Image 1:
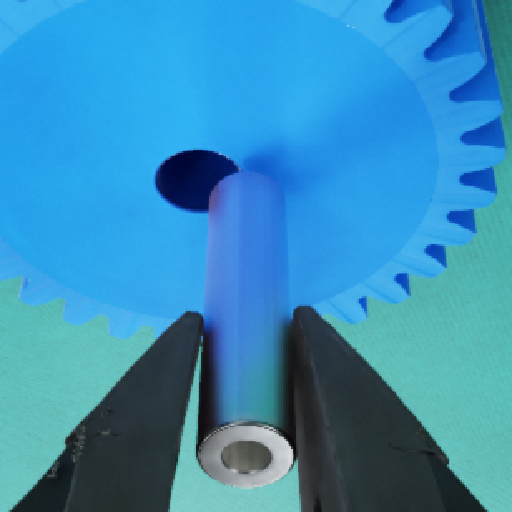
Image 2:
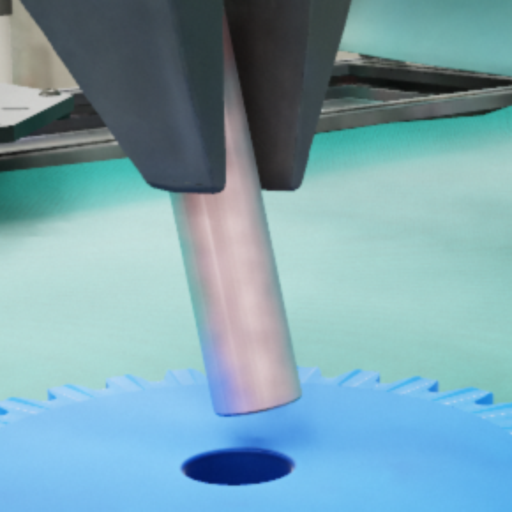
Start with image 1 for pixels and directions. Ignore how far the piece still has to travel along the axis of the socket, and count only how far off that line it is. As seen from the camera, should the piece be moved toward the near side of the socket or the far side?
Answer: far

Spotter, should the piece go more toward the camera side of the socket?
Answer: No

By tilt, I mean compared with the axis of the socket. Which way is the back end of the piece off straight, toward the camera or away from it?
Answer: Toward the camera, by 12°.

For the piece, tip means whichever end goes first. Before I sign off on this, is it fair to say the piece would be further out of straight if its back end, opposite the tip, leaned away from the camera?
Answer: No

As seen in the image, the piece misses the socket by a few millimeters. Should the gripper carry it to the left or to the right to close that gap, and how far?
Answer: To the left, 8 mm

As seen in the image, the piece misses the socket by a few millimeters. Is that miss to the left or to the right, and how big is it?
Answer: To the right, 8 mm

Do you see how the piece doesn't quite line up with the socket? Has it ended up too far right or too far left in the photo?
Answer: It's ended up too far right.
